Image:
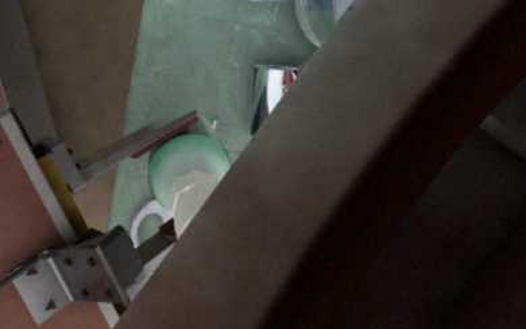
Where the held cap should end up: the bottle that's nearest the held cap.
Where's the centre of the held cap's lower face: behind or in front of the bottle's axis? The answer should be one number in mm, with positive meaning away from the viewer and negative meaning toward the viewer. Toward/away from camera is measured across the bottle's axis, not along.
-3
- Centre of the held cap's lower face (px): [211, 216]
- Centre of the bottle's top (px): [199, 209]
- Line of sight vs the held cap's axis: 21.5 degrees
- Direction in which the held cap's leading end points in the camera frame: [-0.12, -0.06, 0.99]
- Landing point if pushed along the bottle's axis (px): [206, 200]
